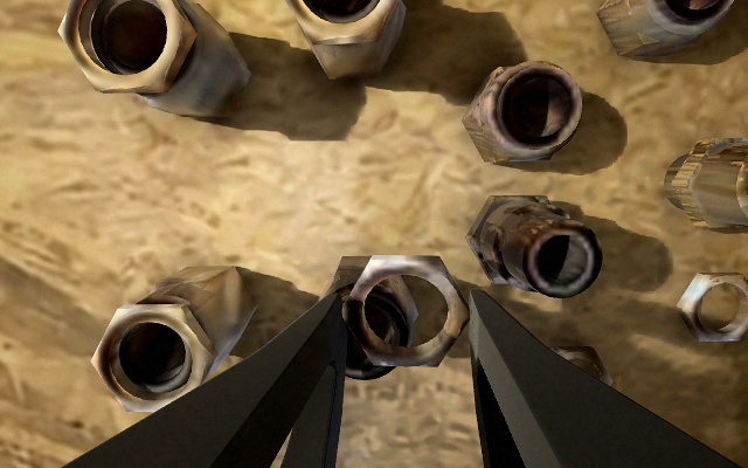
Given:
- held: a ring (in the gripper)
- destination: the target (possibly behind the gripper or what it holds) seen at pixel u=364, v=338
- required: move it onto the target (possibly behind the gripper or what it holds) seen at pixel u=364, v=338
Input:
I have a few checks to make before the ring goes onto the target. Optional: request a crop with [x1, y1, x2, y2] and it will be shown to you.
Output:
[280, 188, 560, 468]
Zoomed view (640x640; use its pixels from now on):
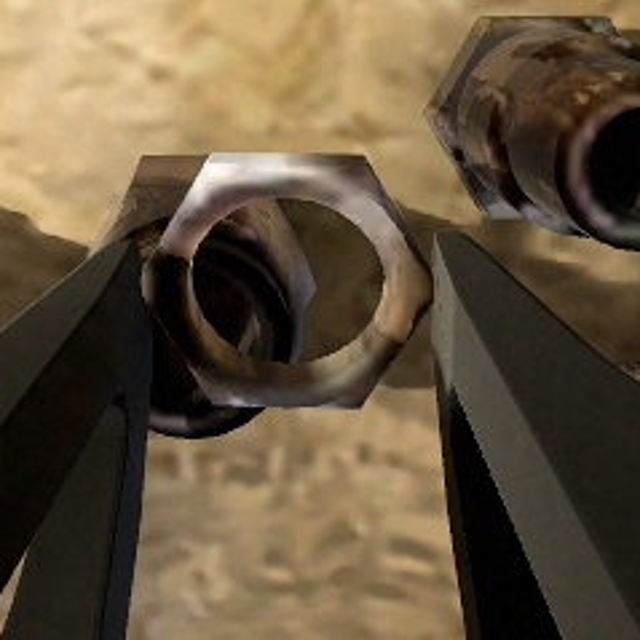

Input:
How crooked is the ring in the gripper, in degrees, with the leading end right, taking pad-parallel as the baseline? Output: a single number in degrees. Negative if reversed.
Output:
0

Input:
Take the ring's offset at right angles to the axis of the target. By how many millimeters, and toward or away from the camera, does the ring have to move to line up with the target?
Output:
8 mm away from the camera.

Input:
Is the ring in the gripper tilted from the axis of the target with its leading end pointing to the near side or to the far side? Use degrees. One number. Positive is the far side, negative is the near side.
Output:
-7

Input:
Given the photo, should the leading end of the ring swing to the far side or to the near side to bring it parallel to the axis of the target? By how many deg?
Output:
Far side, 7°

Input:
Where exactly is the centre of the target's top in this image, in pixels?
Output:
[192, 343]

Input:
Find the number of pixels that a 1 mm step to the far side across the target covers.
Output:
9.2

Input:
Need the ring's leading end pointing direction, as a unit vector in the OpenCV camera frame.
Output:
[0.08, -0.26, 0.96]

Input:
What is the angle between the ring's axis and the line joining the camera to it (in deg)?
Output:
24°

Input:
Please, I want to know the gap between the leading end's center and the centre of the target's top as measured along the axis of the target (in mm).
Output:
6 mm

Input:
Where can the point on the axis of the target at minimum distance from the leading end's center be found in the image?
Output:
[191, 365]

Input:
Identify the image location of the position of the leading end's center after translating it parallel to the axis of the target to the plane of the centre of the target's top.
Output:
[282, 258]
